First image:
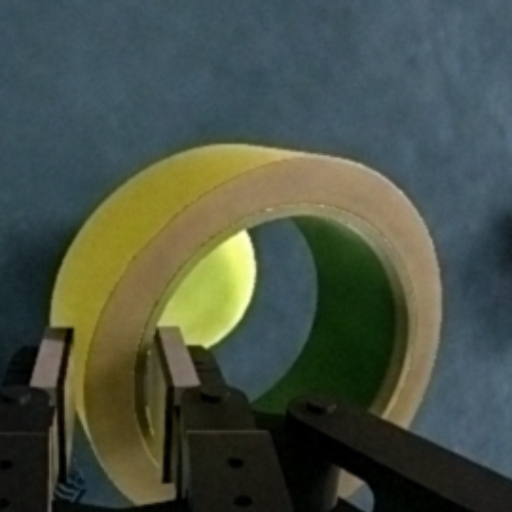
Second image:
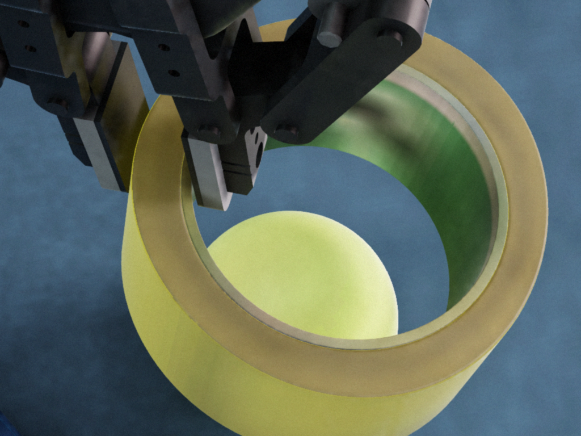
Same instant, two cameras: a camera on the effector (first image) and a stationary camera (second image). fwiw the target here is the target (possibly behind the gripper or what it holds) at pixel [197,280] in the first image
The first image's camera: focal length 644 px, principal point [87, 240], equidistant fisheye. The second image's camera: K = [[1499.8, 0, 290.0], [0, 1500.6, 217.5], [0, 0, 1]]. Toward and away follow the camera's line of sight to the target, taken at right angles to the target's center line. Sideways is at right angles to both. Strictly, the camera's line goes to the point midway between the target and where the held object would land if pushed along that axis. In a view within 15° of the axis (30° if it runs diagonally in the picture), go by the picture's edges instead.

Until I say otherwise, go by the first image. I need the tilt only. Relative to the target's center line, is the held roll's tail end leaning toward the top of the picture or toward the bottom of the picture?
down
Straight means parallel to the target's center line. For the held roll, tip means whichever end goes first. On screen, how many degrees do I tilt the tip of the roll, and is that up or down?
6°, down
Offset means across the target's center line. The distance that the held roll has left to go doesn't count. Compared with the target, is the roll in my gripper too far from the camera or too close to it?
It's too far from the camera.
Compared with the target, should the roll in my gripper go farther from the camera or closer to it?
It should go closer to the camera.
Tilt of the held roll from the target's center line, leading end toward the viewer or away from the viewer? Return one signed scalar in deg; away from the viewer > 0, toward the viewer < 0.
-5
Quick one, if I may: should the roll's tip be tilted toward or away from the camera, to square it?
Away
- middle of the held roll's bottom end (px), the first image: [215, 308]
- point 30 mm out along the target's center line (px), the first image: [232, 293]
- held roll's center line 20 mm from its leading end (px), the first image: [241, 328]
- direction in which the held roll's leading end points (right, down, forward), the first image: [-0.20, -0.19, 0.96]
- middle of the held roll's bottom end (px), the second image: [314, 268]
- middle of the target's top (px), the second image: [306, 265]
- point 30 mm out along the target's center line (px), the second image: [325, 207]
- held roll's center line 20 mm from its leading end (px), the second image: [326, 239]
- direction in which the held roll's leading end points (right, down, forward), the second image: [-0.15, 0.41, 0.90]
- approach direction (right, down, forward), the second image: [-0.15, 0.54, 0.83]
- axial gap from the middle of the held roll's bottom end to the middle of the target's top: 11.2 mm
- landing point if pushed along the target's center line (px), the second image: [307, 289]
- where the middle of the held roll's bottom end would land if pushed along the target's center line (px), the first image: [202, 302]
